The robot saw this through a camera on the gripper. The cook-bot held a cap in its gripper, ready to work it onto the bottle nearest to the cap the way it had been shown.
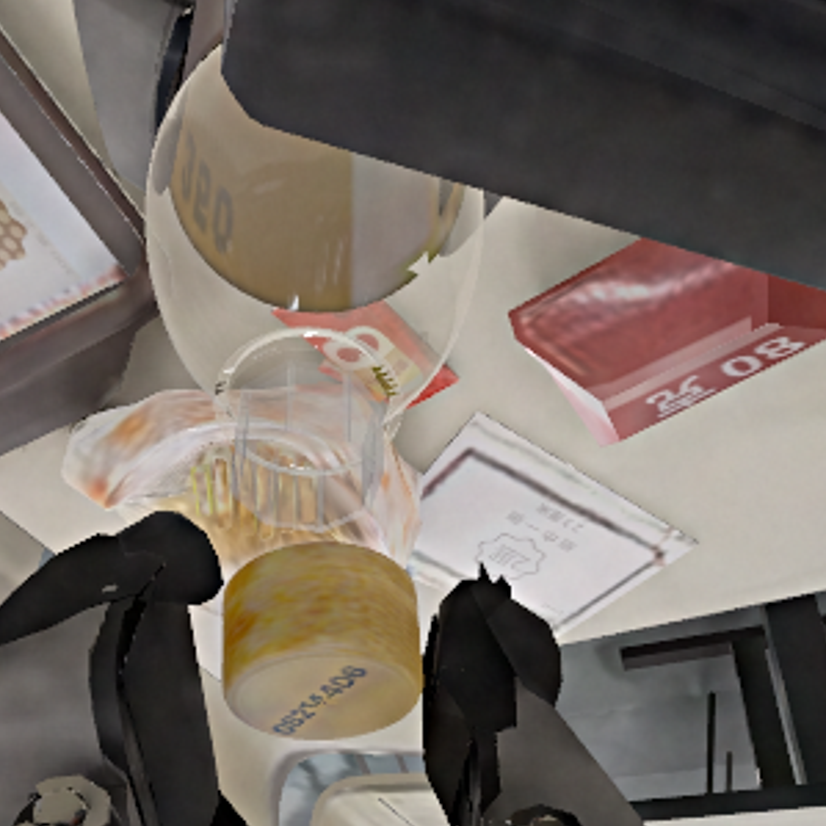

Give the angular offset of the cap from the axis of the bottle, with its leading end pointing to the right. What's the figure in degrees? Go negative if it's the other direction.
-3

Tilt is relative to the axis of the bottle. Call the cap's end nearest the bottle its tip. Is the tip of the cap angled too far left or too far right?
Too far left

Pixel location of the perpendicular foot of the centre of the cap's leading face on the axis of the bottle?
[301, 568]

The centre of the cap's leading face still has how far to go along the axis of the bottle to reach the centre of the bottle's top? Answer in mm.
16.0 mm

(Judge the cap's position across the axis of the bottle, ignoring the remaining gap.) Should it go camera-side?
Yes.

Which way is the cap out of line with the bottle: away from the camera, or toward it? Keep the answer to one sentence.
It is out of line away from the camera.

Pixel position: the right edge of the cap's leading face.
[415, 600]

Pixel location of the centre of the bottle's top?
[305, 483]

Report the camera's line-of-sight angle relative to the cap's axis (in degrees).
55

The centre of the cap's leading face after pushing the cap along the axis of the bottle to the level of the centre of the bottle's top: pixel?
[322, 518]

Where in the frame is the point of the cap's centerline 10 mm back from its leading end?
[321, 657]

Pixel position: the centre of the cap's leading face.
[319, 601]

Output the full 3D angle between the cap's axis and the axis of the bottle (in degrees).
4
